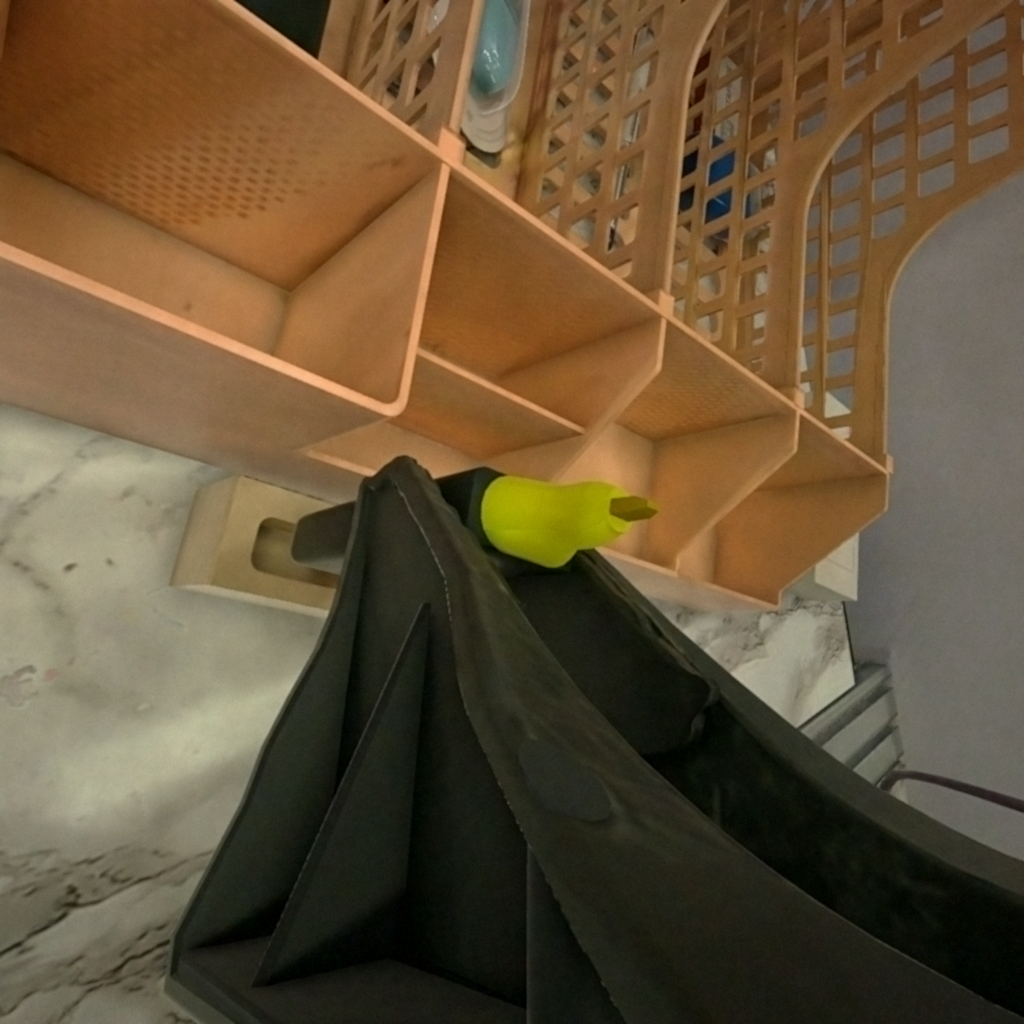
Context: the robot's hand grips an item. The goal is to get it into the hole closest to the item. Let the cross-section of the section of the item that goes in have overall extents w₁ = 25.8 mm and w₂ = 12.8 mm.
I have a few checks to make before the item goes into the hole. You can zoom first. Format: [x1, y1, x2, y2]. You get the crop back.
[230, 320, 720, 810]
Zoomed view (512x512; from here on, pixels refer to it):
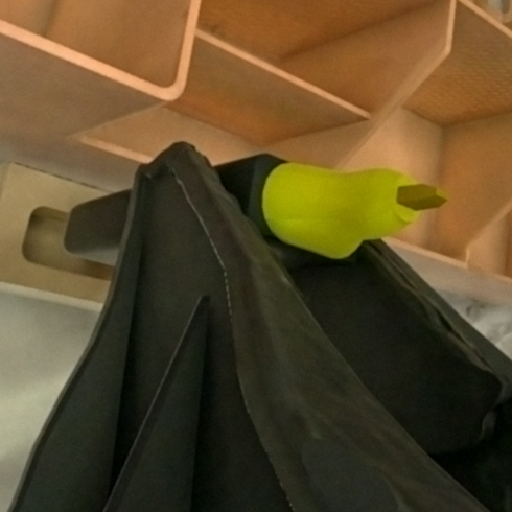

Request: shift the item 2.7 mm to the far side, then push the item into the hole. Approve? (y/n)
No. That move goes the wrong way. Move the item 2.7 mm to the near side. Then guide it straight in.

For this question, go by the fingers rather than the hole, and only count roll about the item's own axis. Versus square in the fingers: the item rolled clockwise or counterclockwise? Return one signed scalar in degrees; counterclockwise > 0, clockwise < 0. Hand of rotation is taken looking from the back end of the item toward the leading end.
-1

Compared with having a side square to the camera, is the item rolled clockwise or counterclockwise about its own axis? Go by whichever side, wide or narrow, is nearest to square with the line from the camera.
Clockwise
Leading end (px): (110,240)
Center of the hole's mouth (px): (78,244)
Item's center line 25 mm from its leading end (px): (162,232)
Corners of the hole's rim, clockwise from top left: (33,202), (132,231), (120,284), (18,260)
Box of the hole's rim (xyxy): [18, 202, 132, 284]
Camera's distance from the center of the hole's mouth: 18.8 cm
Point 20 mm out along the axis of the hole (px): (115,241)

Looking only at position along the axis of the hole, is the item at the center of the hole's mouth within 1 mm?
No
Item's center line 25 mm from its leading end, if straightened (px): (163,234)
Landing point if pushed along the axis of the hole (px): (88,242)
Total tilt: 1°
